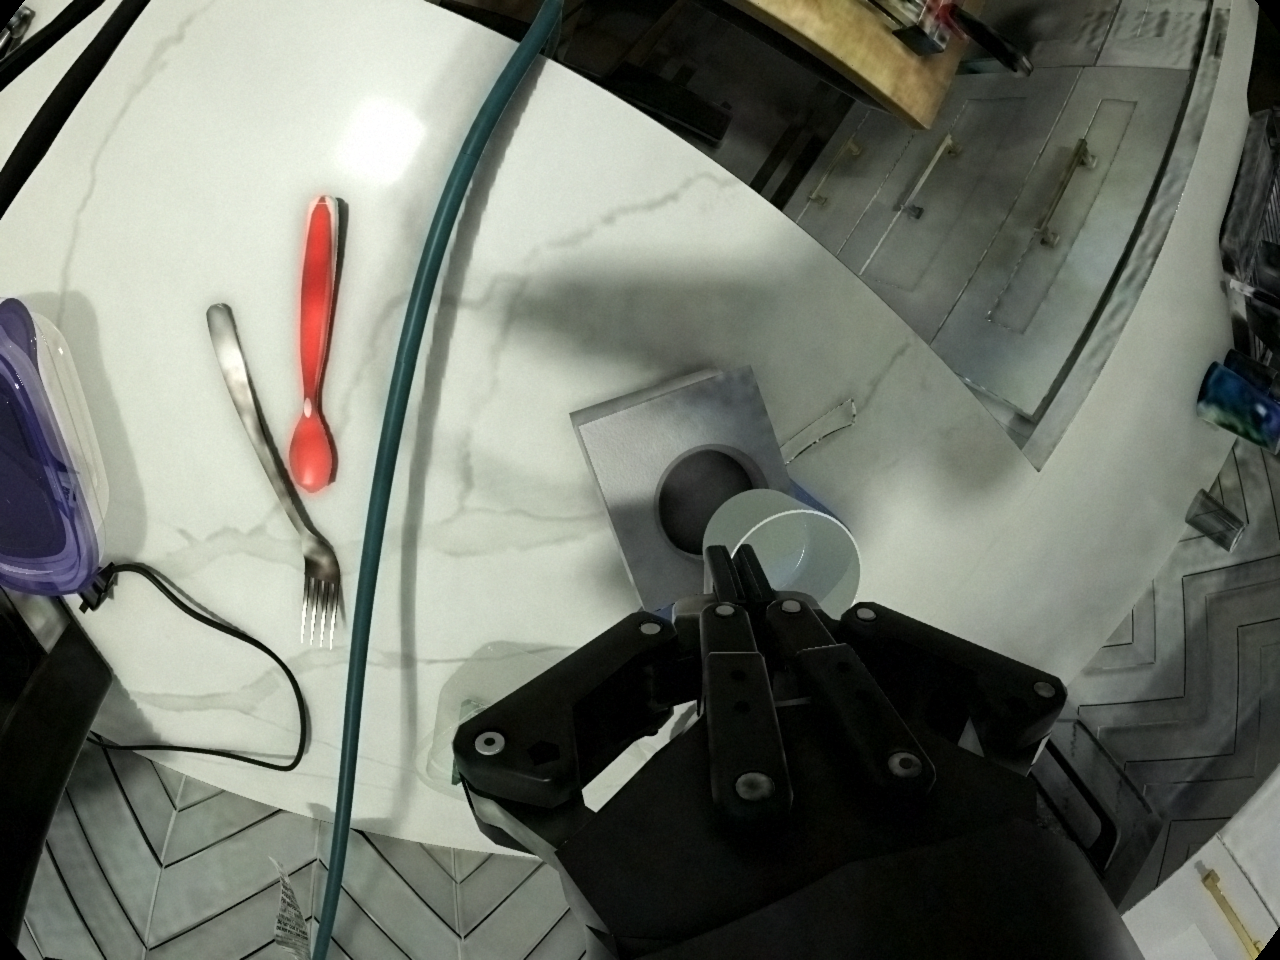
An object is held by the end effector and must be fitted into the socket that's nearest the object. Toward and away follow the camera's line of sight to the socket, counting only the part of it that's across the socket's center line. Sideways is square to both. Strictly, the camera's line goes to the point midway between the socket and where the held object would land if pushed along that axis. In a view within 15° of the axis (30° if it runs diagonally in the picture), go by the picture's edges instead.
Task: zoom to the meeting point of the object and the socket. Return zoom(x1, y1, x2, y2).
zoom(570, 430, 850, 710)
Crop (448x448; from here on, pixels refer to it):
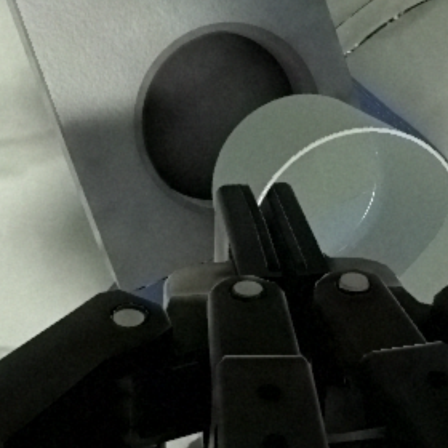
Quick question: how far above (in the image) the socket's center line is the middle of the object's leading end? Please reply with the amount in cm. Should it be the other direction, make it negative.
-0.84
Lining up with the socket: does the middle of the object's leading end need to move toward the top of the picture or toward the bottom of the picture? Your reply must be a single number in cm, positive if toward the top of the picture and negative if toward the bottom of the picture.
0.84
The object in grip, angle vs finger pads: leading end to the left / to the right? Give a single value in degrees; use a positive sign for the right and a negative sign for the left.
-2
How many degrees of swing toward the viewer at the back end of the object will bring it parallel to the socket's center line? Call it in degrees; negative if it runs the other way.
-3
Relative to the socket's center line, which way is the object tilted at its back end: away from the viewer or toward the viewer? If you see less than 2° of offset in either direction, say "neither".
toward
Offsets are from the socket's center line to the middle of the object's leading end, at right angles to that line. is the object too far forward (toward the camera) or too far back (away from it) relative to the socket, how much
too far back, 18.3 mm
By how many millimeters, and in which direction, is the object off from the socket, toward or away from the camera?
18.3 mm away from the camera
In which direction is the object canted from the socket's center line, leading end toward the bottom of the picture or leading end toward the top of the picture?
up
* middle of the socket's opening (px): x=230, y=120
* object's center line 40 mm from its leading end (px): x=349, y=233
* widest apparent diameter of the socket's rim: 180 px
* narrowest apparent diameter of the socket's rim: 171 px
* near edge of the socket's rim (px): x=147, y=89
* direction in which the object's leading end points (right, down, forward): [-0.05, -0.15, 0.99]
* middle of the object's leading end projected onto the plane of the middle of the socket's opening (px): x=280, y=173
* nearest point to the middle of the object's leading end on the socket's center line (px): x=246, y=125
